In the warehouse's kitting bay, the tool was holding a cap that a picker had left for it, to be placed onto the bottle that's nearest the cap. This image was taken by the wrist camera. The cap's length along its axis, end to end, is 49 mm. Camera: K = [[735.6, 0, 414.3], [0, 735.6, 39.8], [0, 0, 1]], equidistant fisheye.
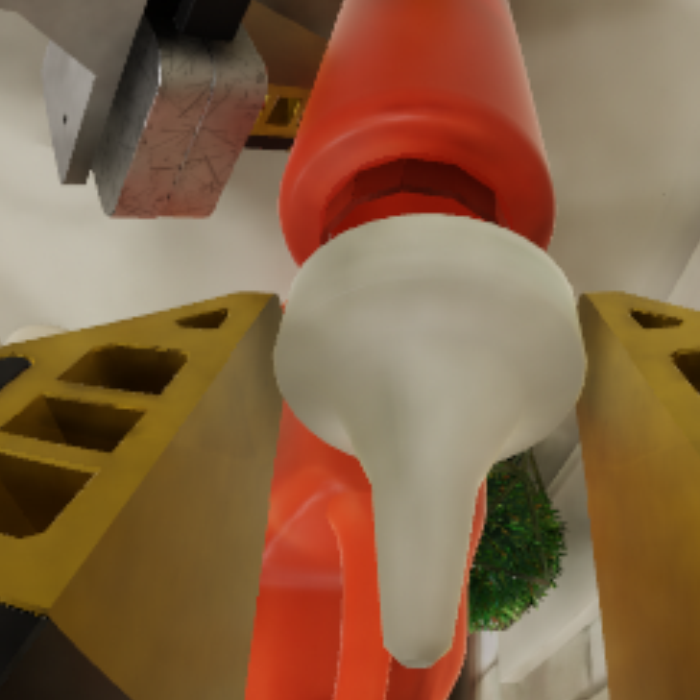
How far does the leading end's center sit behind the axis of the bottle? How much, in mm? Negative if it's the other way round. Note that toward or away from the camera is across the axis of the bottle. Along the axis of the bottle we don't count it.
-11.6
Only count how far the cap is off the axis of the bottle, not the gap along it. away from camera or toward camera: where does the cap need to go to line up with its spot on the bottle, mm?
away from camera, 11.6 mm
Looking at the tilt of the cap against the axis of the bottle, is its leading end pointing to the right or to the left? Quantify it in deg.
Right, 1 degree
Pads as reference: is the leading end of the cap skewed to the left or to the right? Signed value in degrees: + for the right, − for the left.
2
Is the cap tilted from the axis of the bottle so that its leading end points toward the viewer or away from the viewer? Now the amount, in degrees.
Away, 1 degree
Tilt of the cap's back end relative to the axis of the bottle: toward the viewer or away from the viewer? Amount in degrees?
Toward, 1 degree
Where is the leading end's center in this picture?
(431, 323)
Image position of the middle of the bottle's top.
(414, 265)
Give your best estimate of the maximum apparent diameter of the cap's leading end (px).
287 px
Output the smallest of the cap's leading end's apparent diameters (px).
203 px
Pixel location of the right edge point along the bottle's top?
(511, 267)
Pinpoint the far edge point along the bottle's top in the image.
(412, 333)
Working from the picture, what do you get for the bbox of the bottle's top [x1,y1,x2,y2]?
[317, 187, 510, 332]
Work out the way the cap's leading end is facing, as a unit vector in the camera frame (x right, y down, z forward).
[0.04, -0.38, 0.92]
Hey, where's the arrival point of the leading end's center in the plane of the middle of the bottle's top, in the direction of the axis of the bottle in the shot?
(432, 214)
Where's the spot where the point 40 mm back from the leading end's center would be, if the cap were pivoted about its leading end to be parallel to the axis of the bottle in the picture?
(426, 584)
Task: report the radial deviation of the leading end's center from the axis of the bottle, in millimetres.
12.0 mm
